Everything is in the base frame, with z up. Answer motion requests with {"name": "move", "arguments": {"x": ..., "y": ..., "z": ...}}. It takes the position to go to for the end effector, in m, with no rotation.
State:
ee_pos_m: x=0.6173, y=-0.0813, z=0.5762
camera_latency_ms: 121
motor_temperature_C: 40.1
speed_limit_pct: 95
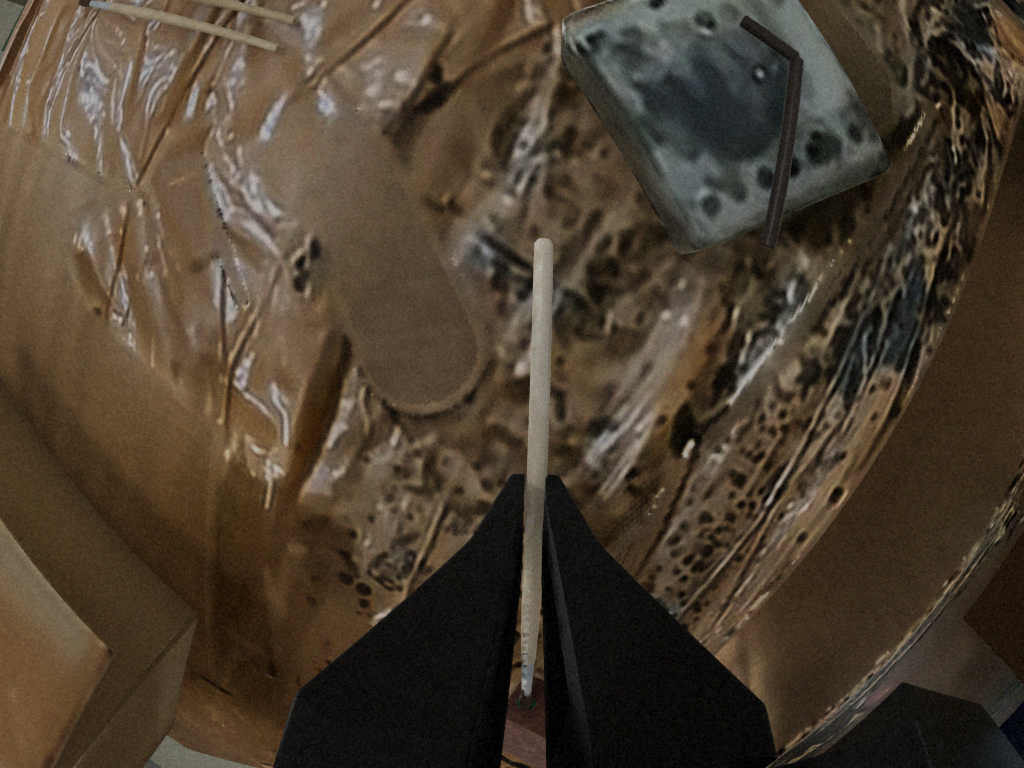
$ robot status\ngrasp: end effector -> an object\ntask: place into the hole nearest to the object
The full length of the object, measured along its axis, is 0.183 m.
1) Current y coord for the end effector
-0.0813 m
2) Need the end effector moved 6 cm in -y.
{"name": "move", "arguments": {"x": 0.6173, "y": -0.1413, "z": 0.5762}}
